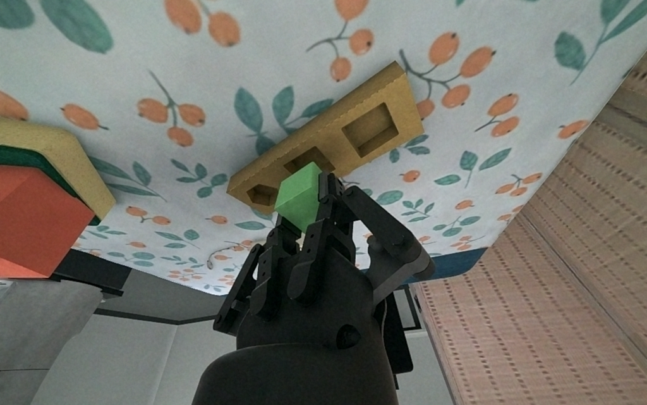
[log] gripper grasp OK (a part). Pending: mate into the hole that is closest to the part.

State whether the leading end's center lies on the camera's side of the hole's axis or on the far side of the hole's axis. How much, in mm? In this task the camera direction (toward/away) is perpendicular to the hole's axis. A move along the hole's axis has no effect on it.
far side, 2.4 mm
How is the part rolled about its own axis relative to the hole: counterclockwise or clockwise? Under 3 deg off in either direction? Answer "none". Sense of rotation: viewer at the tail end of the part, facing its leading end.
none
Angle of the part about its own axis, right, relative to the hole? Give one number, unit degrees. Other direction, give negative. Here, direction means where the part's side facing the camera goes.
-2
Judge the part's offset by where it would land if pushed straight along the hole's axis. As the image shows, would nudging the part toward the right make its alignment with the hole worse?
No
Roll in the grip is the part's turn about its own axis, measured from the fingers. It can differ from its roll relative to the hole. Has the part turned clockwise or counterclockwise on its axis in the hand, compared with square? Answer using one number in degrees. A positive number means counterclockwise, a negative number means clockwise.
-2
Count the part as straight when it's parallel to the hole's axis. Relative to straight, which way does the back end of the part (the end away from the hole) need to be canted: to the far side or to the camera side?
Far side
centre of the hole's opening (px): x=310, y=168
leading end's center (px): x=309, y=185
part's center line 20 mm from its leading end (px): x=308, y=199
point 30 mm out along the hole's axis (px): x=312, y=191
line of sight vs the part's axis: 35 deg
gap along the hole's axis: 20.7 mm
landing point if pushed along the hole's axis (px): x=308, y=170
